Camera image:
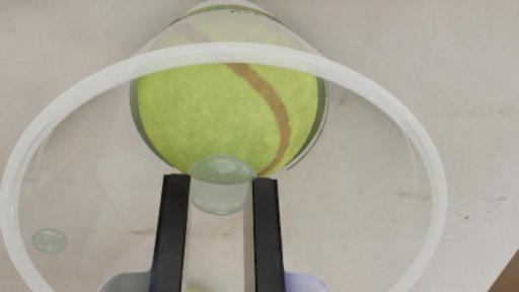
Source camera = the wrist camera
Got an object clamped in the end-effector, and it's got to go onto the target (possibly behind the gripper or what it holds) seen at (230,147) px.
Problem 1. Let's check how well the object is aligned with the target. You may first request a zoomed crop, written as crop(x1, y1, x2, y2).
crop(150, 100, 270, 220)
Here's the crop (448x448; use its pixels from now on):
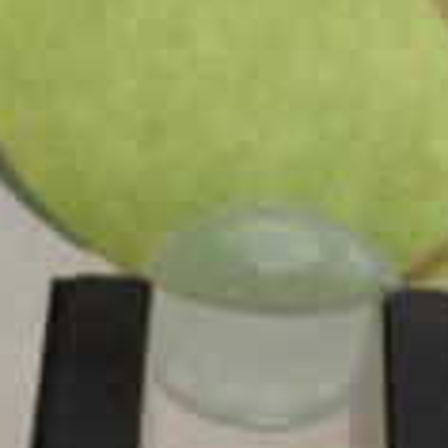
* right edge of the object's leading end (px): [396, 292]
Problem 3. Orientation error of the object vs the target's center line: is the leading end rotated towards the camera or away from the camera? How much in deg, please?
away, 1°
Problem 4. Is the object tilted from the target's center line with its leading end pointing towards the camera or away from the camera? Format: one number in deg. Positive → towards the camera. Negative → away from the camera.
-1
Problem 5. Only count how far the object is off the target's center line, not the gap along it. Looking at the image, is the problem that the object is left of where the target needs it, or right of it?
It's left of it.
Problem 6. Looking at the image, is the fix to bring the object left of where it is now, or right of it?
The fix is to bring it right.
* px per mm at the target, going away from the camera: 10.1
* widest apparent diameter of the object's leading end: 258 px
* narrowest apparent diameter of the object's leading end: 199 px
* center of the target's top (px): [302, 178]
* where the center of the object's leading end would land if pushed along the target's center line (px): [268, 224]
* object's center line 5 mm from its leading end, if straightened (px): [268, 338]
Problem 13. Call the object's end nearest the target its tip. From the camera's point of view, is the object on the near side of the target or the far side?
The far side.
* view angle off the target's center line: 35°
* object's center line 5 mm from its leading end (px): [268, 338]
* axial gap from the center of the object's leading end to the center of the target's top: 9.1 mm
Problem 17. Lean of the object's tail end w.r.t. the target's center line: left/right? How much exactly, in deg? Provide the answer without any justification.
0°
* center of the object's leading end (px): [268, 295]
